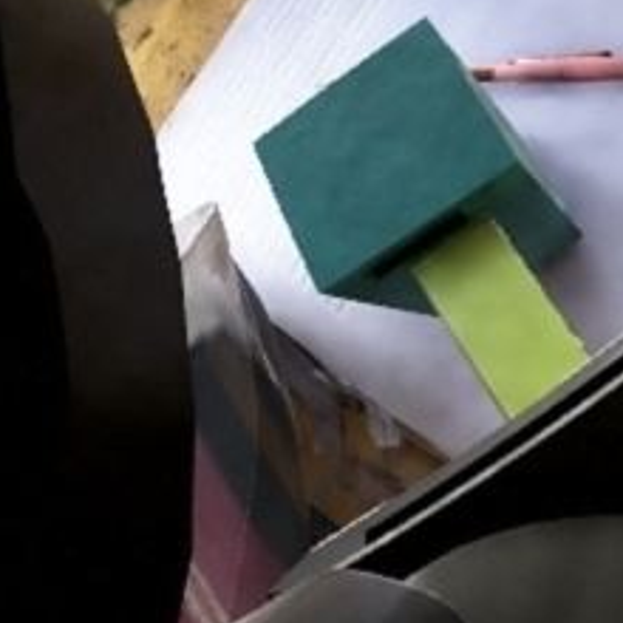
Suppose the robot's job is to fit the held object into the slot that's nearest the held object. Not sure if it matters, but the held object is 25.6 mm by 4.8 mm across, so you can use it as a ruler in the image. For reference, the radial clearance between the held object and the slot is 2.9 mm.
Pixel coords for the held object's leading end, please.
[451, 242]
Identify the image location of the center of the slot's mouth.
[416, 247]
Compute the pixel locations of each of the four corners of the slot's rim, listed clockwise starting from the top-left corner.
[359, 275], [458, 210], [471, 218], [377, 280]
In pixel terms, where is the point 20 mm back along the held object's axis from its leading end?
[490, 302]
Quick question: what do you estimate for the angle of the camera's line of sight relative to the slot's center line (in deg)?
70°
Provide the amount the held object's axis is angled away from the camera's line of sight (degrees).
66°
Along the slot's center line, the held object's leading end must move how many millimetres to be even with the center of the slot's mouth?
2.2 mm
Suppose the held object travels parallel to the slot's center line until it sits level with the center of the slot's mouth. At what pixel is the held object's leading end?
[447, 236]
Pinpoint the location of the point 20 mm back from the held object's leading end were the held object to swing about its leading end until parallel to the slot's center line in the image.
[487, 307]
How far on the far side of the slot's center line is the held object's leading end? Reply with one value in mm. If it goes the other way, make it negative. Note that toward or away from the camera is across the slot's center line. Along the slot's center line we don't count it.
4.2
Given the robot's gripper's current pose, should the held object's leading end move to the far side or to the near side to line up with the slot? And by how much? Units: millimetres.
Near side, 4.2 mm
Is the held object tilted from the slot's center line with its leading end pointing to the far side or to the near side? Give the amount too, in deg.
Far side, 6°
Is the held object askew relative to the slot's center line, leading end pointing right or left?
Left
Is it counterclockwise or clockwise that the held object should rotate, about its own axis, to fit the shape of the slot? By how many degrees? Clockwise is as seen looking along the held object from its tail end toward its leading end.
Counterclockwise, 1°
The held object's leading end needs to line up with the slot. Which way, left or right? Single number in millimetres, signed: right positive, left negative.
-8.6
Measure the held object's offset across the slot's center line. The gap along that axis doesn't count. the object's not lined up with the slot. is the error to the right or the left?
to the right
